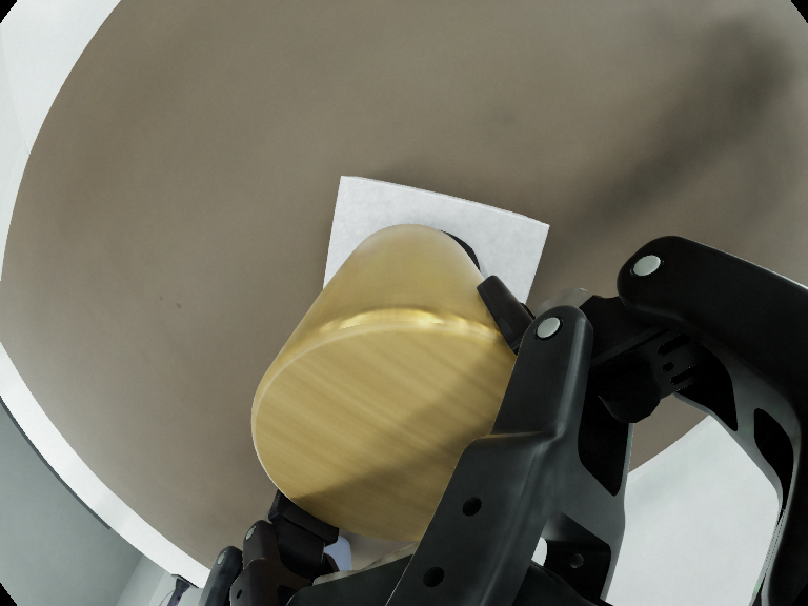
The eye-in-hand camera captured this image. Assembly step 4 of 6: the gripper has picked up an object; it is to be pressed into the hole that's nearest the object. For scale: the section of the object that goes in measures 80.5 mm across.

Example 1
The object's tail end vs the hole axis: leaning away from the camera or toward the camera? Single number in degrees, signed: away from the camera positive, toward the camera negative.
0.5
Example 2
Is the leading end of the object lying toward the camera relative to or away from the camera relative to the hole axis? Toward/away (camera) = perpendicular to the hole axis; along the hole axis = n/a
Toward
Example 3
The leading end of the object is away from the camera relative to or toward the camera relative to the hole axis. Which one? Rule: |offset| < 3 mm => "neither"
Toward
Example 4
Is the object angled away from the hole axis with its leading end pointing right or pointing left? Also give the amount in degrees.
Left, 0.7°
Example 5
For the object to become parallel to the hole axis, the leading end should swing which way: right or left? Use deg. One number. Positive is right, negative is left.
0.7
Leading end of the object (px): [409, 290]
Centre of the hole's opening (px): [420, 298]
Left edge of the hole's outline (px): [348, 297]
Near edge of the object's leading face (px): [410, 222]
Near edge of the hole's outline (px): [421, 226]
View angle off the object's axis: 19.1°
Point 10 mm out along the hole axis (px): [420, 304]
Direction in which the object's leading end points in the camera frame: [0.02, -0.36, 0.93]
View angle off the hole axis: 19.9°
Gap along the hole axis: 1.5 mm
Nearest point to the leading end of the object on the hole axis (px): [420, 299]
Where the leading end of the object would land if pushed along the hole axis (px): [409, 289]
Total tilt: 0.9°
